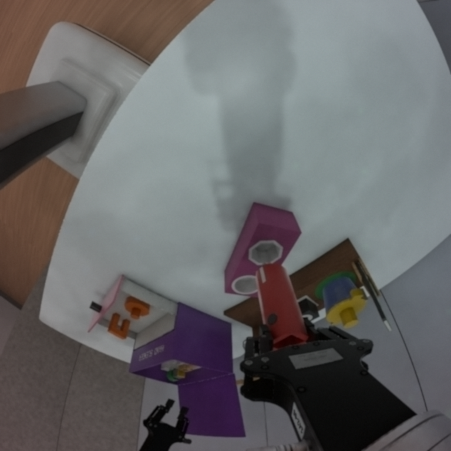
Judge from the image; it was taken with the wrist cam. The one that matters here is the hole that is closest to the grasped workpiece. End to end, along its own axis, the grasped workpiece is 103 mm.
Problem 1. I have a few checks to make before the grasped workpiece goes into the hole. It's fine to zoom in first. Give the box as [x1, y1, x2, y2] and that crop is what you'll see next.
[150, 210, 340, 400]
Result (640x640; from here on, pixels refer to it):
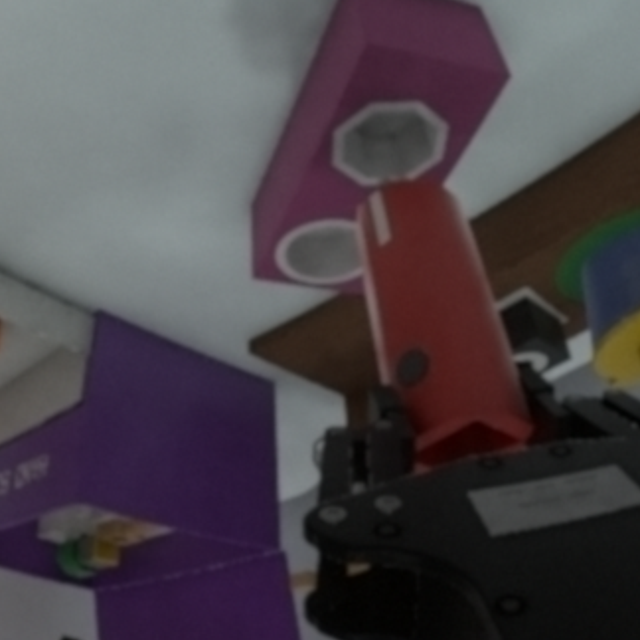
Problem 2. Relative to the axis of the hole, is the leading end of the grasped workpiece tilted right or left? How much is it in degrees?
Left, 2°
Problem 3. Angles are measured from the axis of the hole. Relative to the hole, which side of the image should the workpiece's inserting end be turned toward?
Right
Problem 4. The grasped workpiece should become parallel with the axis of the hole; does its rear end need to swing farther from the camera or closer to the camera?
Farther
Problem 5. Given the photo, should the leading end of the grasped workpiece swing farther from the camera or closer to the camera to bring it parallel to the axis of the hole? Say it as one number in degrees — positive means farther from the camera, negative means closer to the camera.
-6
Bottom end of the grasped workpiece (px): [399, 187]
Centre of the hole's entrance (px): [390, 145]
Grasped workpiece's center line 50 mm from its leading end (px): [428, 297]
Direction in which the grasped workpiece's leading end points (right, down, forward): [-0.03, -0.52, 0.86]
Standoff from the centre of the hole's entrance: 21.2 mm
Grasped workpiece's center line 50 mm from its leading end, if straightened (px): [422, 308]
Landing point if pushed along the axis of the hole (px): [390, 145]
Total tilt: 6°
